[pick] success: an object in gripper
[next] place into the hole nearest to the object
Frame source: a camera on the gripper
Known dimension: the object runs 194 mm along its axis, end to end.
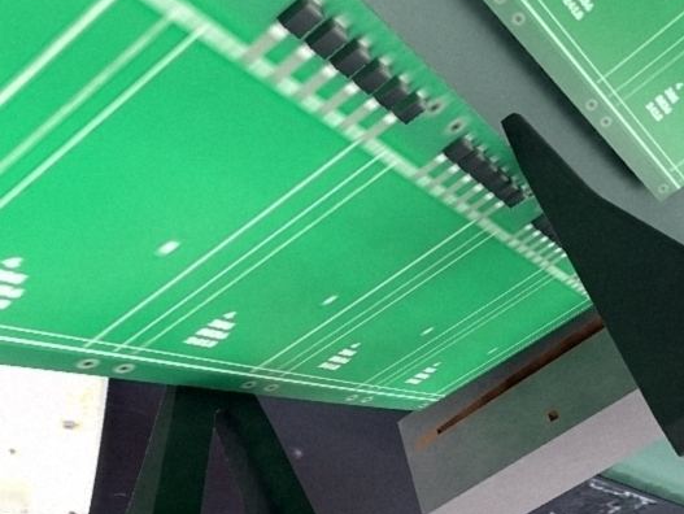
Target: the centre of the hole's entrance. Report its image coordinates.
[533, 366]
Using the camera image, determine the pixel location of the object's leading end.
[524, 344]
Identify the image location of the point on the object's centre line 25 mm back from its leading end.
[491, 332]
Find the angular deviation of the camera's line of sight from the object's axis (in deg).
23
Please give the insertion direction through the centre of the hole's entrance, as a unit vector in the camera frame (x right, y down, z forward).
[0.57, 0.29, 0.77]
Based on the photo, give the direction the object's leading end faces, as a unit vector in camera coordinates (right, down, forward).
[0.40, 0.18, 0.90]
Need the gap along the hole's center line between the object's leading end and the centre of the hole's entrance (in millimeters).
5.7
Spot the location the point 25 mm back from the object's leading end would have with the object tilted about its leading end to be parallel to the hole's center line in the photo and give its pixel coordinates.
[475, 321]
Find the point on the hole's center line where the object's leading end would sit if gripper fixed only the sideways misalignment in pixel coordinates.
[523, 362]
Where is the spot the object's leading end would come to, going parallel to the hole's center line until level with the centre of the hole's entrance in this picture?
[534, 349]
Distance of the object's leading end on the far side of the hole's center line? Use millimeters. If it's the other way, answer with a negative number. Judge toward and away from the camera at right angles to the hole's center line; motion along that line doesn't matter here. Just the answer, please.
2.4
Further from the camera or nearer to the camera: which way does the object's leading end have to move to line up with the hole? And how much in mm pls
2.4 mm nearer
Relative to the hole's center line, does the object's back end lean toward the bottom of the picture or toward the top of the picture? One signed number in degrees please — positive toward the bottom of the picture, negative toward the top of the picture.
2
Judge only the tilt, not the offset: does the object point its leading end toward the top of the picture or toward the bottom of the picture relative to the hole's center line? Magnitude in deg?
2° up
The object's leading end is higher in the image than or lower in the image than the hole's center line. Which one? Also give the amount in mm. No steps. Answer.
4.8 mm higher
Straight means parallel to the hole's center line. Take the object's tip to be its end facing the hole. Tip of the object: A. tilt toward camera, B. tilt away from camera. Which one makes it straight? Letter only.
A
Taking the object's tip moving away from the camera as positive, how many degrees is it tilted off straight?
14°
